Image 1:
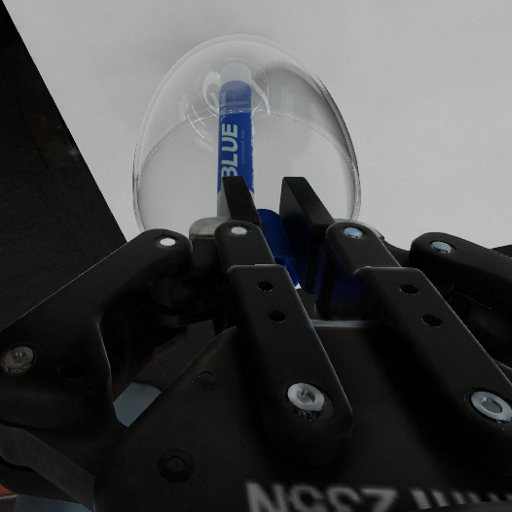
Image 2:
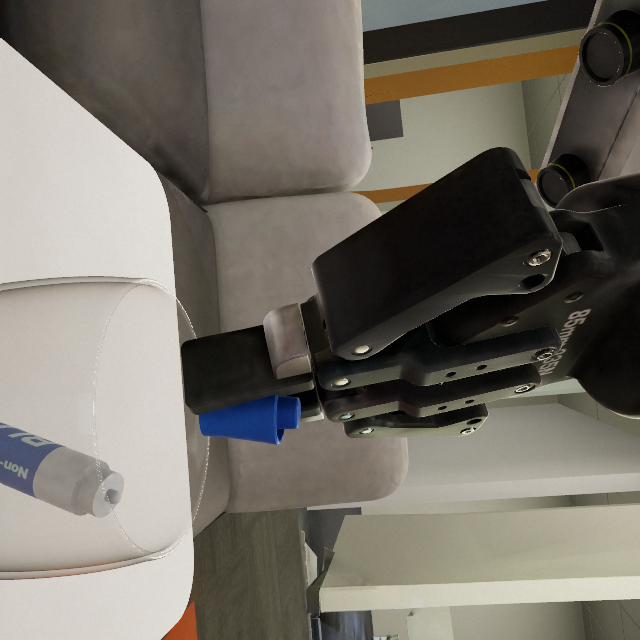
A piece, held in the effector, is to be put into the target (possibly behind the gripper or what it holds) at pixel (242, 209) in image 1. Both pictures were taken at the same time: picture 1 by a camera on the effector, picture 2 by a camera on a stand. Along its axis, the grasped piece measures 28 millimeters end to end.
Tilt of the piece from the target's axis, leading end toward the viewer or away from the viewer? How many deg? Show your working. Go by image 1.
Leading end at (259, 225)
10 mm back along its center line: (263, 246)
If it were straight, that would be at (261, 244)
The difference has a component of 2.3 px away from the viewer
At about 2.37 px/mm, that's 2.3 / 2.37 = 1.0 mm
Its tail end leans asin(1.0 / 10) = 6° that way, so its leading end points toward the viewer
So: Toward, 6°

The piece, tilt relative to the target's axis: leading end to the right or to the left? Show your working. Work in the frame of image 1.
Leading end at (259, 225)
10 mm back along its center line: (263, 246)
If it were straight, that would be at (261, 244)
The difference has a component of 2.3 px to the right
At about 3.16 px/mm, that's 2.3 / 3.16 = 0.7 mm
Its tail end leans asin(0.7 / 10) = 4° that way, so its leading end points to the left
So: Left

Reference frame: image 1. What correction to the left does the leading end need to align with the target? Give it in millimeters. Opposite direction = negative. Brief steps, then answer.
Leading end at (259, 225), target at (242, 209)
Gap along the axis ≈ 11.3 mm
Pushed straight in, it lands at (256, 206)
Its miss has a component of 14.4 px to the right
Scale that way ≈ 2.82 px/mm
Offset = 14.4 / 2.82 = 5.1 mm
So: 5.1

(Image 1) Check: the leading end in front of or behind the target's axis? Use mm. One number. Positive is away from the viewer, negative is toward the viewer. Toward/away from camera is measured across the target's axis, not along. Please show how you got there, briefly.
Image 1: leading end at (259, 225), target at (242, 209)
Image 2: leading end at (206, 410), target at (164, 413)
Let g be the gap along the axis, d the offset away from image 1's camera, and s the offset to the right in image 1
s ≈ 5.1 mm
In image 1 it looks 5.8 mm out along the axis: 0.59 g + 0.81 d - 0.02 s = 5.8
In image 2 it looks 12.4 mm out along the axis: 0.92 g - 0.08 d + 0.39 s = 12.4
Solving: g = 11.2 mm, d = -0.9 mm
So: -0.9
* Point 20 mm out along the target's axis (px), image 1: (245, 245)
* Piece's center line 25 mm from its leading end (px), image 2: (287, 412)
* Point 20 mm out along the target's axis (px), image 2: (228, 407)
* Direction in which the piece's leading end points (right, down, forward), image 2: [-0.99, -0.02, 0.10]
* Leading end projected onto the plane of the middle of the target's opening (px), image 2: (171, 413)

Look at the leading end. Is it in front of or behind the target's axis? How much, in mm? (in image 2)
Behind, 5.2 mm

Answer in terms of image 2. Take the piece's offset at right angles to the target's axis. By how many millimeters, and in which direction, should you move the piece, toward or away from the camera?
5.2 mm toward the camera

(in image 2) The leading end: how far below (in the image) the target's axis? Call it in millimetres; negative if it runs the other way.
0.2
